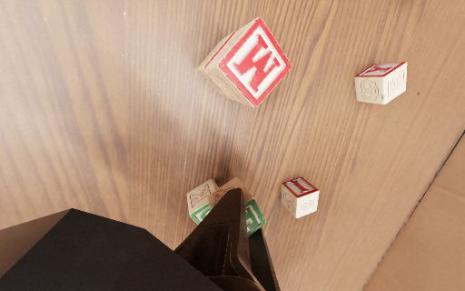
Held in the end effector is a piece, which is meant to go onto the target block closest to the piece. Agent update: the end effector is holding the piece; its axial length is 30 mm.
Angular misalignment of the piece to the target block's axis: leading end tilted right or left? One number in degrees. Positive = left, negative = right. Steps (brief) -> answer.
Leading end at [229, 197]
10 mm back along its center line: [233, 205]
If it were straight, that would be at [233, 205]
The difference has a component of 0.6 px right
At about 1.25 px/mm, that's 0.6 / 1.25 = 0.5 mm
Its rear end leans asin(0.5 / 10) = 3° that way, so its leading end points left
So: 3
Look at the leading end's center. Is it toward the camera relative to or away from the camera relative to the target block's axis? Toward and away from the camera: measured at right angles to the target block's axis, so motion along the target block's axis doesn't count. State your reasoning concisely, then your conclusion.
Leading end at [229, 197], target block at [212, 215]
Gap along the axis ≈ 2.3 mm
Pushed straight on, it lands at [228, 196]
Its miss has a component of 11.5 px toward the camera
Scale that way ≈ 0.86 px/mm
Offset = 11.5 / 0.86 = 13.4 mm
So: toward
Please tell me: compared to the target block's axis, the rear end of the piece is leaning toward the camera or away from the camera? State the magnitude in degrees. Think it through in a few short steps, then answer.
Leading end at [229, 197]
10 mm back along its center line: [233, 205]
If it were straight, that would be at [233, 205]
The difference has a component of 0.1 px toward the camera
At about 0.92 px/mm, that's 0.1 / 0.92 = 0.1 mm
Its rear end leans asin(0.1 / 10) = 1° that way, so its leading end points away from the camera
So: 1° toward
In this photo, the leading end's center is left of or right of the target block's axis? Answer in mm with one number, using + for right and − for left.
18.9
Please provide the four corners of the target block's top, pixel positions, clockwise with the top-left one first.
[188, 215], [219, 195], [233, 216], [206, 234]
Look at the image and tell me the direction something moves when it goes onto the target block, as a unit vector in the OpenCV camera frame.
[-0.32, -0.36, 0.87]
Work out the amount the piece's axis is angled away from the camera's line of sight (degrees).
42
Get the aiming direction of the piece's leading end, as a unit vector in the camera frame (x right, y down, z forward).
[-0.36, -0.33, 0.87]
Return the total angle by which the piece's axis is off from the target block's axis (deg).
3
